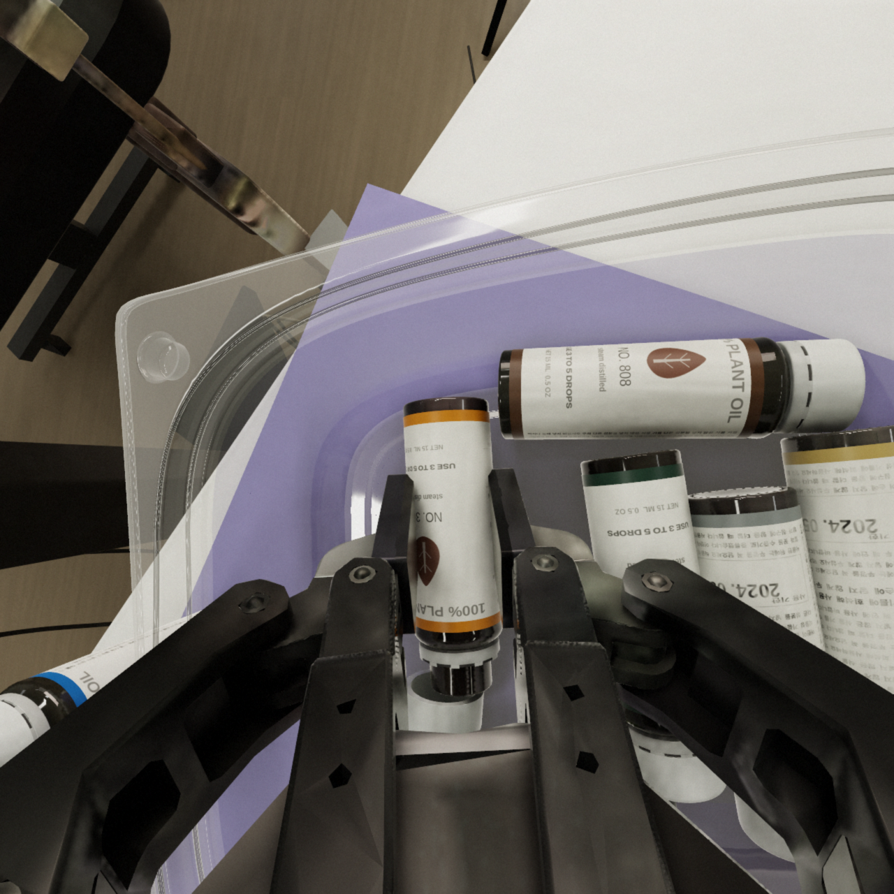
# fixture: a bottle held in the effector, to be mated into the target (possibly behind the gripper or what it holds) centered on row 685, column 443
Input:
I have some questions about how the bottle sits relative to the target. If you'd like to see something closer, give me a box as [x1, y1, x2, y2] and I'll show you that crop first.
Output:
[340, 390, 690, 740]
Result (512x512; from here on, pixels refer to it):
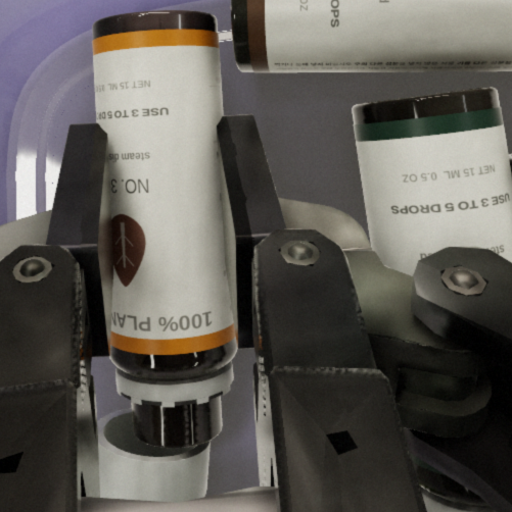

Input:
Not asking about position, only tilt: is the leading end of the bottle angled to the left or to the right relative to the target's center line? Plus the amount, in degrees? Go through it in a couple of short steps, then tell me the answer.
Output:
Leading end at (177, 428)
50 mm back along its center line: (162, 155)
If it were straight, that would be at (194, 156)
The difference has a component of 32.3 px to the left
At about 5.38 px/mm, that's 32.3 / 5.38 = 6.0 mm
Its back end leans asin(6.0 / 50) = 7° that way, so its leading end points to the right
Final answer: Right, 7°

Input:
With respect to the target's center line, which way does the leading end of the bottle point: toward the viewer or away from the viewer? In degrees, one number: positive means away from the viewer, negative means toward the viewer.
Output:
-2

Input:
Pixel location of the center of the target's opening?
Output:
(151, 432)

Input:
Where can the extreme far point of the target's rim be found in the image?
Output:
(154, 411)

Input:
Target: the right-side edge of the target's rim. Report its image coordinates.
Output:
(200, 436)

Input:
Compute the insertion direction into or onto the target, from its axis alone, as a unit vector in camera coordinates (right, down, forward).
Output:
[-0.06, 1.00, -0.02]

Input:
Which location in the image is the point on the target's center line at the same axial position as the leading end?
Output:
(152, 425)

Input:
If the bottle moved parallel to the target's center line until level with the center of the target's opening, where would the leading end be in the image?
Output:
(177, 435)
